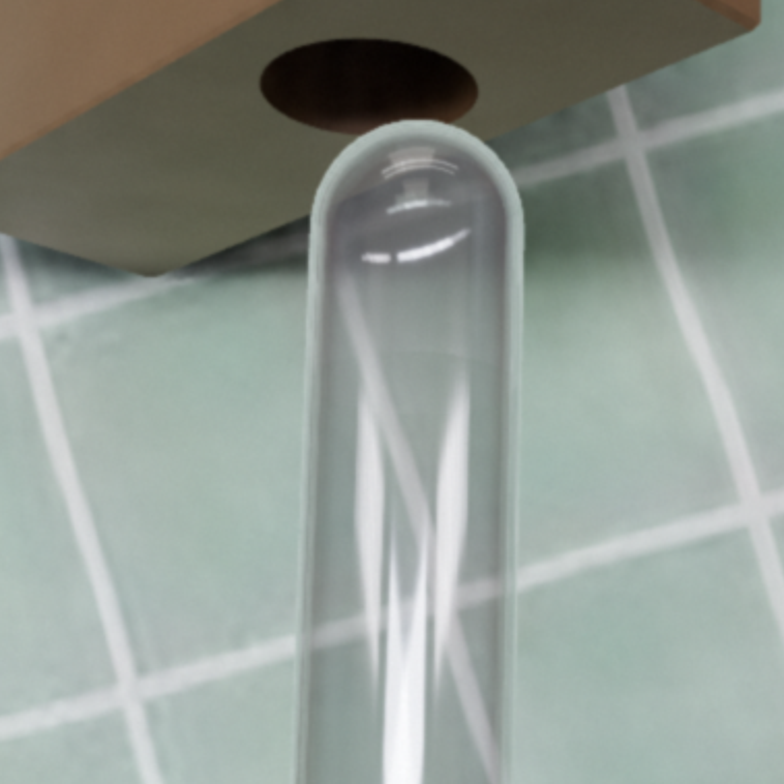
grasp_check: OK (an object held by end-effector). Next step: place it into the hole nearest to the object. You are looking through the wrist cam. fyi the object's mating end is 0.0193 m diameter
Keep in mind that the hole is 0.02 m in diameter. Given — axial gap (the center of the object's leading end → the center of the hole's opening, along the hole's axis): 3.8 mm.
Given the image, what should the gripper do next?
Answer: Move the object 4.8 mm left. Then guide it straight in.
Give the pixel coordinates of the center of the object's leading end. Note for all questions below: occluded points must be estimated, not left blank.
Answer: [419, 130]
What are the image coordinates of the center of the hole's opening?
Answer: [368, 90]
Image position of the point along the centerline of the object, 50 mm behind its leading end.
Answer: [405, 671]
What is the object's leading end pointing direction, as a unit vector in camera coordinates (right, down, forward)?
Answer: [0.03, -0.99, 0.14]
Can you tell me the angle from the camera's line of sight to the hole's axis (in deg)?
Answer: 65 degrees
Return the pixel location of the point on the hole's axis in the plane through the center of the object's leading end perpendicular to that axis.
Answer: [367, 129]
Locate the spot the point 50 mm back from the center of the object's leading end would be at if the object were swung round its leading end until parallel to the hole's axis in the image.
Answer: [397, 673]
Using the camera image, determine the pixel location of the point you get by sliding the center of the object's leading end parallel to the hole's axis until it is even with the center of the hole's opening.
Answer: [421, 91]
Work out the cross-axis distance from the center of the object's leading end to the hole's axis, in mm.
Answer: 4.8 mm
